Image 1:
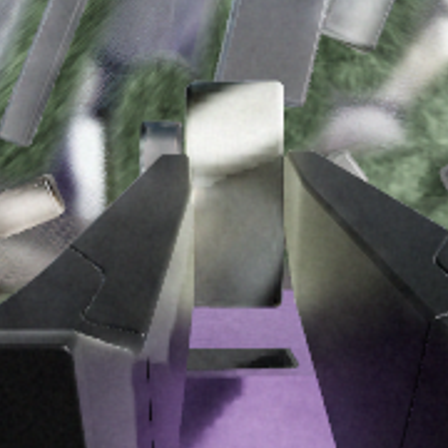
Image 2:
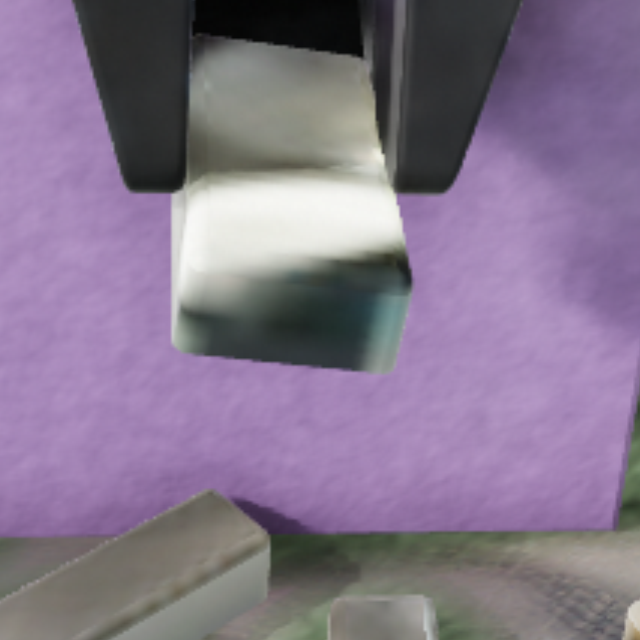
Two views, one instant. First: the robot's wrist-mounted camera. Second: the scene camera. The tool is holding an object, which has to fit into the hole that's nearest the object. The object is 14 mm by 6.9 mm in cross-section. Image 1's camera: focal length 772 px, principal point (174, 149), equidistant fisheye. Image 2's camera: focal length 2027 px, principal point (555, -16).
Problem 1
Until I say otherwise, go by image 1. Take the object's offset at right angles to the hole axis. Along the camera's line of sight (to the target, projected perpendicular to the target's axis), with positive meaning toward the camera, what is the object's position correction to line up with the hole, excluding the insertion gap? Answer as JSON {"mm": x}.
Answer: {"mm": -1.5}
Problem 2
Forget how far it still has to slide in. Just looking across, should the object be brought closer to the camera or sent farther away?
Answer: farther away
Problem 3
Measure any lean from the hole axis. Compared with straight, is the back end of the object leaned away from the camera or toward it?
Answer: Toward the camera
